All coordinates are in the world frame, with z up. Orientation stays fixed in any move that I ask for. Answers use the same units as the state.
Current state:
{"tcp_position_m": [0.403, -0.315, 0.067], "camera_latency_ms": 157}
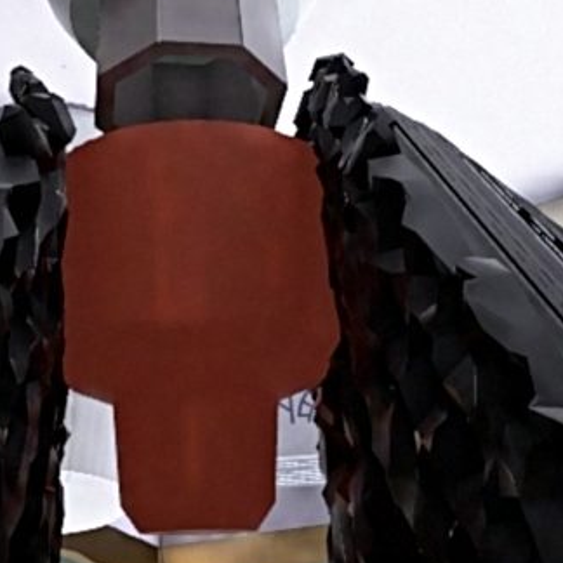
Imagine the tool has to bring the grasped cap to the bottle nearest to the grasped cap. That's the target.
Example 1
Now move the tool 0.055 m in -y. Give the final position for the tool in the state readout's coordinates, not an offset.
[0.403, -0.370, 0.067]
